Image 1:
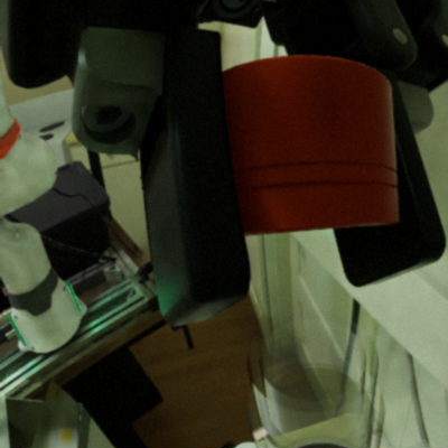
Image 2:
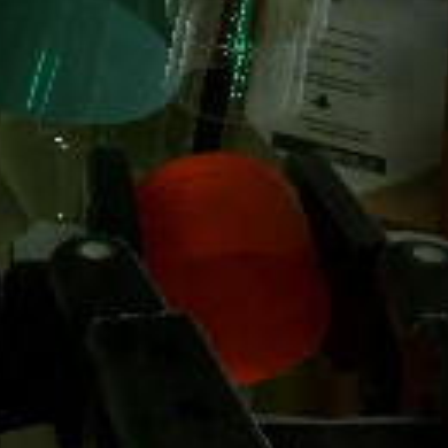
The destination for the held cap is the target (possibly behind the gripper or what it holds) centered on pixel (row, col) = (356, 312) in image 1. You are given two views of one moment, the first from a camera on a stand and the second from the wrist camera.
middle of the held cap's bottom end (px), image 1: (298, 231)
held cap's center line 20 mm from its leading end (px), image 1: (294, 106)
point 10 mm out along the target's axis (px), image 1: (311, 319)
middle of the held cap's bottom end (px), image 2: (209, 221)
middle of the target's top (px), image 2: (230, 95)
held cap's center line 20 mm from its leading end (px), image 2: (228, 311)
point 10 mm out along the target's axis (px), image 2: (222, 142)
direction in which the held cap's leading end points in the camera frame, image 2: [-0.01, -0.54, 0.84]
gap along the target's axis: 26.7 mm
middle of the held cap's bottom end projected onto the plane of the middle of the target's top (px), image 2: (232, 88)
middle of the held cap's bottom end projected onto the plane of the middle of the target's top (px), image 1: (303, 347)
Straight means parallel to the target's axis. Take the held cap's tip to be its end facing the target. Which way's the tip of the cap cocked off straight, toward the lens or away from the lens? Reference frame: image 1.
Toward
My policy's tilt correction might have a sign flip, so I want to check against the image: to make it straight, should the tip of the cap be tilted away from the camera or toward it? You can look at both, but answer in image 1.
The tip should be tilted away from the camera.
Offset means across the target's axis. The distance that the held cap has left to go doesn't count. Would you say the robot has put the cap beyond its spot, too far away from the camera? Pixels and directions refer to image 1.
Yes
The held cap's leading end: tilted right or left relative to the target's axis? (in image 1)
right
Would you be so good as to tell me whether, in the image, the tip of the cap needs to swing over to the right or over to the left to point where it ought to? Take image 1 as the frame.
It needs to swing 4.0° over to the left.
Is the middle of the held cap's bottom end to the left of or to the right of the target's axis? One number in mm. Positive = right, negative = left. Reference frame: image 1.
-1.8
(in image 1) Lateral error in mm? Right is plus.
-1.8 mm
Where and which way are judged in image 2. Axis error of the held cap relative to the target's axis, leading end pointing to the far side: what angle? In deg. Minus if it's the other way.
28.4
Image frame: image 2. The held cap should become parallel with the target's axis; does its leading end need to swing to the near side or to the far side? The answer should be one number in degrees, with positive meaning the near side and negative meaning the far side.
28.4
